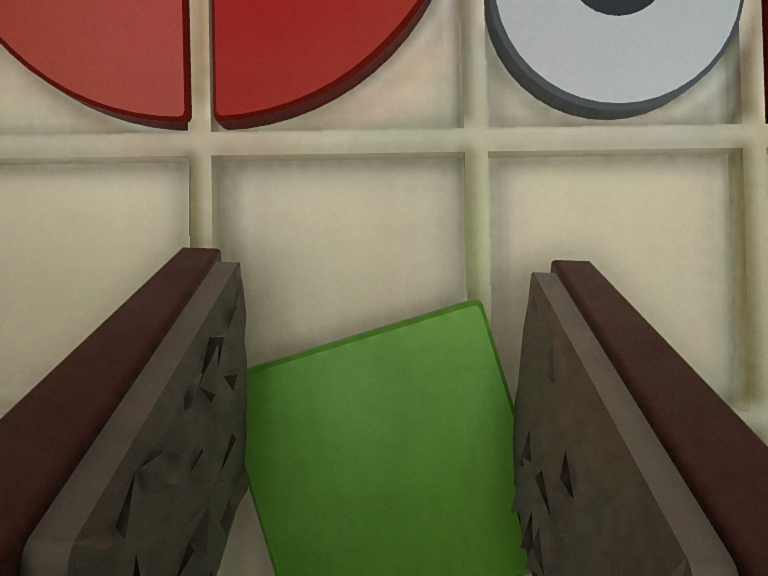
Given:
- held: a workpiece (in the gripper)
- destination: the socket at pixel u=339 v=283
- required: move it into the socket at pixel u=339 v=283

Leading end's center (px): (388, 461)
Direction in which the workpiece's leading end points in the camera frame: [0.00, 0.01, 1.00]
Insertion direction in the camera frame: [0.02, 0.03, 1.00]
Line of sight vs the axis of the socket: 5°
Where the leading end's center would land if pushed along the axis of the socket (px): (388, 458)
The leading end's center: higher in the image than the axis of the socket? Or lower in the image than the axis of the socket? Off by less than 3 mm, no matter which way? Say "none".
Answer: Lower
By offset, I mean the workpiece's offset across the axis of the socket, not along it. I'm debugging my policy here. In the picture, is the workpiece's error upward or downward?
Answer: Downward
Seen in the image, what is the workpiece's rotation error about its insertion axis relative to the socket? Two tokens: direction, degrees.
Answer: anticlockwise 16
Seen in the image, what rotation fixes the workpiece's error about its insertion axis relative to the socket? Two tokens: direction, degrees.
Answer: clockwise 16
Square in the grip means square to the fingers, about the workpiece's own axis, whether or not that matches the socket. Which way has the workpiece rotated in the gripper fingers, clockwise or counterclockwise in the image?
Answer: Counterclockwise
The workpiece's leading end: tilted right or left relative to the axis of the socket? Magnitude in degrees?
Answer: 1° left
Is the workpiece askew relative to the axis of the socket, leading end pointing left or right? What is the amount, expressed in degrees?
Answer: 1° left
